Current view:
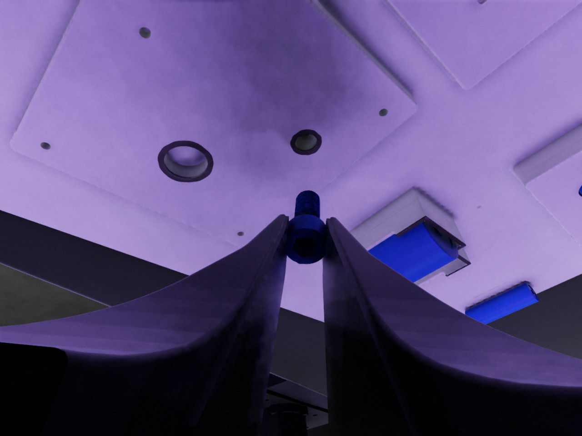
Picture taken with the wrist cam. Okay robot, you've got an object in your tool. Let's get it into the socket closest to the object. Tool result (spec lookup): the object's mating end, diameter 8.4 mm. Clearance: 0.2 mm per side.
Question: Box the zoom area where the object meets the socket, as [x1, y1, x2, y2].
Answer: [200, 100, 390, 290]
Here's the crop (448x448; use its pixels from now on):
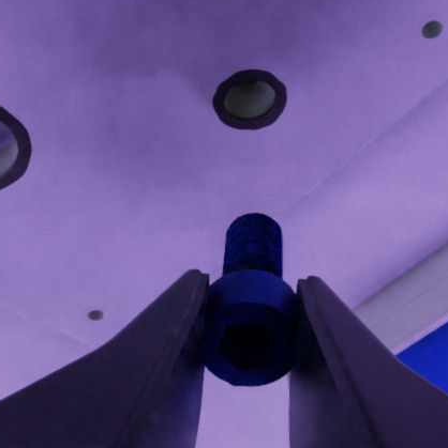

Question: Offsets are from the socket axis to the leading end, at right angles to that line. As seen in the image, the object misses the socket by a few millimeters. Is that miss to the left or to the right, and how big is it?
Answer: To the left, 3.5 mm

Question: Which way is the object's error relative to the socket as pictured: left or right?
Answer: Left

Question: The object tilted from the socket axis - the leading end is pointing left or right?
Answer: right

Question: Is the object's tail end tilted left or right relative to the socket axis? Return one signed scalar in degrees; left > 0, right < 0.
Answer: 6

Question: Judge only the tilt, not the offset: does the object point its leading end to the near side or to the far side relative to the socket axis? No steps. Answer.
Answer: far side

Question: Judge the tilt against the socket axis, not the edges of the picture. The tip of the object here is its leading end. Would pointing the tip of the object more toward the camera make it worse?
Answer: No

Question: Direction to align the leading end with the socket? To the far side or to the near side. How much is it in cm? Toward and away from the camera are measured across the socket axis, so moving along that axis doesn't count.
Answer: 0.08 cm to the far side
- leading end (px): [254, 235]
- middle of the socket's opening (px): [250, 101]
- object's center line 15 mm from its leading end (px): [251, 289]
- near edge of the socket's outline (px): [246, 80]
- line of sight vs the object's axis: 29°
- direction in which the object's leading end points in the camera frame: [0.06, -0.52, 0.85]
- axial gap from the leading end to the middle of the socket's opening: 3.18 cm
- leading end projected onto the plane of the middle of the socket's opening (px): [229, 101]
